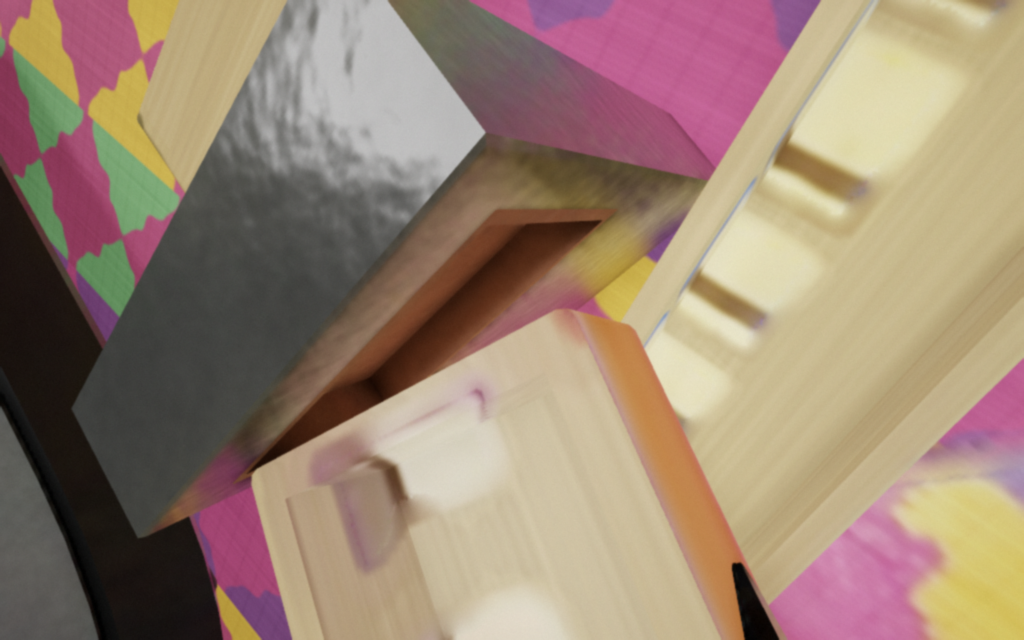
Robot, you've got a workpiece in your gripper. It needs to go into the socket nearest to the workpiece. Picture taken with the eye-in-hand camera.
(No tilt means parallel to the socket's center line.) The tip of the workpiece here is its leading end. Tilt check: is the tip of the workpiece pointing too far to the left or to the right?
right

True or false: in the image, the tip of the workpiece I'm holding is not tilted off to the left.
True

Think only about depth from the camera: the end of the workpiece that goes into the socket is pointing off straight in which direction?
Away from the camera

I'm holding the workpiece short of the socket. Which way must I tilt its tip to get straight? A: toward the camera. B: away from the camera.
A

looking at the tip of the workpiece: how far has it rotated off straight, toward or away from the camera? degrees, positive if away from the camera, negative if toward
+3°

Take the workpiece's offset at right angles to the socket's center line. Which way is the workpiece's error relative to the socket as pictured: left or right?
Left

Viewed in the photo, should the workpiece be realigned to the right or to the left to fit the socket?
Right

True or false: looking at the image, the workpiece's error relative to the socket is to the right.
False

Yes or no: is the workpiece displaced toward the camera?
No

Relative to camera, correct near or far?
Near

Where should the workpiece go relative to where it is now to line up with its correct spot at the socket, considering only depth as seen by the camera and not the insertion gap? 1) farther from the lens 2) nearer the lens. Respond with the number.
2
